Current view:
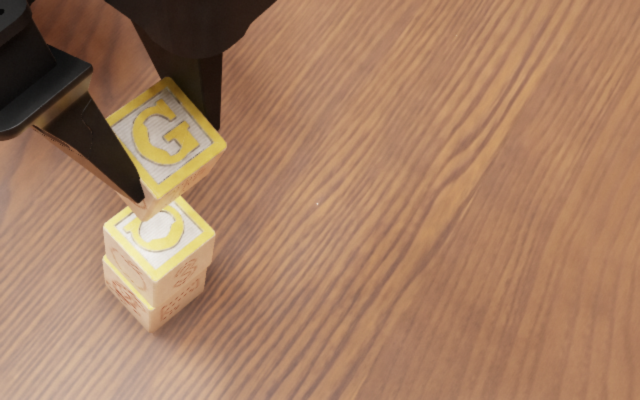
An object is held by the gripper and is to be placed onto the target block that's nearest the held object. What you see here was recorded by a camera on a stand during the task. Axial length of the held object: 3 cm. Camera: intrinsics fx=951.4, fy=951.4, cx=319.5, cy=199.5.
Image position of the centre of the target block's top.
[159, 229]
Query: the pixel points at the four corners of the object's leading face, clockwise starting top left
[85, 156], [154, 106], [209, 172], [143, 224]
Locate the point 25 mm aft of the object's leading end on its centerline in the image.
[160, 140]
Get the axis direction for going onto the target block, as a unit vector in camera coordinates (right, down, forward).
[-0.16, 0.43, 0.89]
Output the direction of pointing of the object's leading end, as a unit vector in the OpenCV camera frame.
[-0.32, 0.27, 0.91]
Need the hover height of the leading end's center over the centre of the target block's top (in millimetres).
33.5 mm
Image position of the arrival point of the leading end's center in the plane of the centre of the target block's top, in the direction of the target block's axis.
[149, 206]
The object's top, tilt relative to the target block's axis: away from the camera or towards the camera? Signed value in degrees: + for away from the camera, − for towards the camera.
-10
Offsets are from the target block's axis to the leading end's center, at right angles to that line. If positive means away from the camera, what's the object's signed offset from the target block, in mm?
+9.1 mm
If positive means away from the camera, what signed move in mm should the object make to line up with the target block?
-9.1 mm
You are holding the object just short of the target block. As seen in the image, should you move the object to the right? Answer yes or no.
Yes
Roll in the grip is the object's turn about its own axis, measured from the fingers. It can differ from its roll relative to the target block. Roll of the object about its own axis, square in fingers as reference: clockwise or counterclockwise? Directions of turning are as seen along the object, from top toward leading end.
clockwise
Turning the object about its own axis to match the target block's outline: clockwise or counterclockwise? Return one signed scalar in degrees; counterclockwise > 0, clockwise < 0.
0
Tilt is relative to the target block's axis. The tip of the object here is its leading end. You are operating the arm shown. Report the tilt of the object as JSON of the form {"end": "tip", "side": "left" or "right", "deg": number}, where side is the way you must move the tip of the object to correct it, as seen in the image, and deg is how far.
{"end": "tip", "side": "right", "deg": 9}
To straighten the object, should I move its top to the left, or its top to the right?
Top to the left
